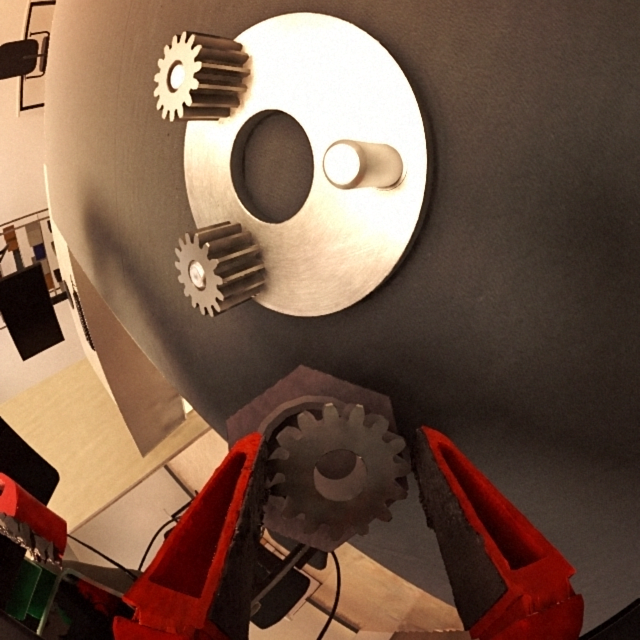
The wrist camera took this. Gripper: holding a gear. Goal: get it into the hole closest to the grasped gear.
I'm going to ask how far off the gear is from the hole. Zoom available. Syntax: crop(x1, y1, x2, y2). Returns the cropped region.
crop(250, 320, 540, 610)
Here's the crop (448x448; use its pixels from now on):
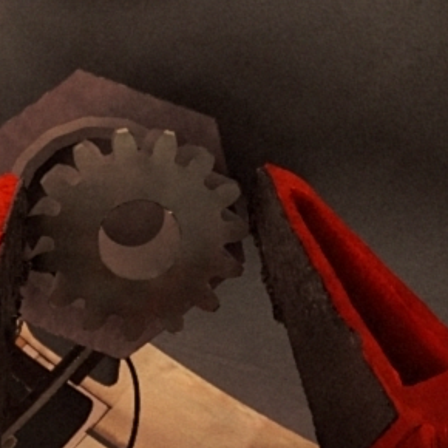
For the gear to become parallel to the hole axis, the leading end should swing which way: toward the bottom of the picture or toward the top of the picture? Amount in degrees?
13° down
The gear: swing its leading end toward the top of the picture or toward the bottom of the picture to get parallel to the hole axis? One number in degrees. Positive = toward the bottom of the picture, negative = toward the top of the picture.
13
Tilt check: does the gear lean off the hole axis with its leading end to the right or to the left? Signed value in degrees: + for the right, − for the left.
-1
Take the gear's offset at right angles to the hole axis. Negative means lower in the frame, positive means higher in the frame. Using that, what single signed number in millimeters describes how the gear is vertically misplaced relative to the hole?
-1.0 mm
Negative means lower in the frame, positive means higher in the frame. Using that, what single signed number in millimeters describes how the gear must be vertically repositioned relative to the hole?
+1.0 mm
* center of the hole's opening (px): (100, 212)
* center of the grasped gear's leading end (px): (132, 215)
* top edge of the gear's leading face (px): (132, 126)
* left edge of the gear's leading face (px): (40, 214)
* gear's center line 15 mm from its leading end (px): (136, 229)
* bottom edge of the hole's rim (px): (100, 300)
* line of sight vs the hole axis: 3°
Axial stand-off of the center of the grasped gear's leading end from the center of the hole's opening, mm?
Can't tell exactly from nearly end-on: roughly 0 to 10 mm. A look from the side would help.
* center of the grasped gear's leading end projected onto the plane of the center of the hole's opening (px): (131, 216)
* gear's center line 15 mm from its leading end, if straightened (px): (134, 213)
